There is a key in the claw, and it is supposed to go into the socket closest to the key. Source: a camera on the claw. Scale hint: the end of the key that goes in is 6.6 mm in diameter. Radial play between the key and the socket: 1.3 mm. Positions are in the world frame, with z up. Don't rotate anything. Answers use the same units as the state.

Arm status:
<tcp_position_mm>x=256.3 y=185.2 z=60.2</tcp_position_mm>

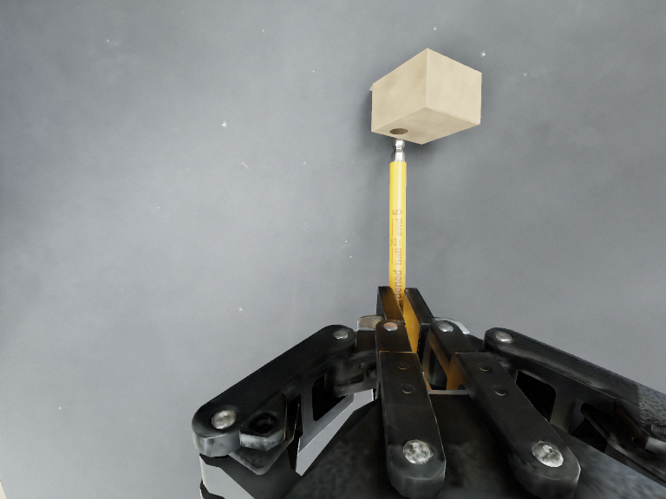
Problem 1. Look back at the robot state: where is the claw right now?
x=256.3 y=185.2 z=60.2

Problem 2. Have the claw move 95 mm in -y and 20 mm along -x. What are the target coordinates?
x=236.3 y=90.2 z=60.2
